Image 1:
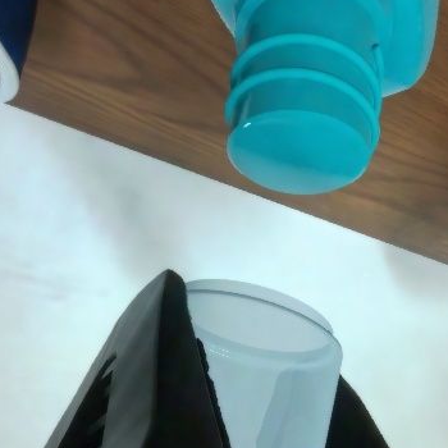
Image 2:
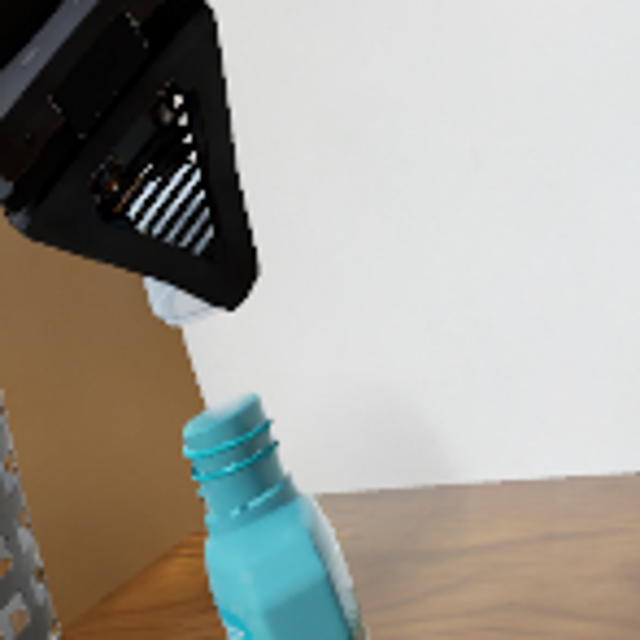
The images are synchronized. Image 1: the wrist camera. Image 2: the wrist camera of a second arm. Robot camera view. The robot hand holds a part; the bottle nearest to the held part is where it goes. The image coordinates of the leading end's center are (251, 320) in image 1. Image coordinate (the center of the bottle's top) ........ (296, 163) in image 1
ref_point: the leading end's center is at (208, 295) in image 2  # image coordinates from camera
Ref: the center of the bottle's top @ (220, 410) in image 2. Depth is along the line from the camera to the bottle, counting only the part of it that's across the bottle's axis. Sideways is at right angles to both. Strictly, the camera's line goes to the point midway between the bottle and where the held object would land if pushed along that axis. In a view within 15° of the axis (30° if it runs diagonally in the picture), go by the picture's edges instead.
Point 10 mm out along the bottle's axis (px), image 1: (290, 213)
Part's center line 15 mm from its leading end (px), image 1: (230, 400)
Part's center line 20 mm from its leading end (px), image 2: (190, 227)
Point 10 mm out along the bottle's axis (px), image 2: (209, 375)
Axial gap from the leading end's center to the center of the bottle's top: 29.7 mm
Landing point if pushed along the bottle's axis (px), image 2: (238, 399)
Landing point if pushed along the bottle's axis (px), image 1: (270, 173)

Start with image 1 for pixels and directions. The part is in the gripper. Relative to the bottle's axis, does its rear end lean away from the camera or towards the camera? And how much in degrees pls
Towards, 12°

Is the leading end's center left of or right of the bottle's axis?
Left

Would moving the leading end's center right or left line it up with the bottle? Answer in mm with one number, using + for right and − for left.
4.6

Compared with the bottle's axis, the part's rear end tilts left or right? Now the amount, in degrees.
Left, 7°

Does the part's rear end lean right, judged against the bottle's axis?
No

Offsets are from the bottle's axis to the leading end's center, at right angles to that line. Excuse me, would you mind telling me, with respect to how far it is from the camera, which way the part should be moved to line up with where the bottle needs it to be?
Nearer the camera

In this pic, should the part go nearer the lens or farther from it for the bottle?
Nearer
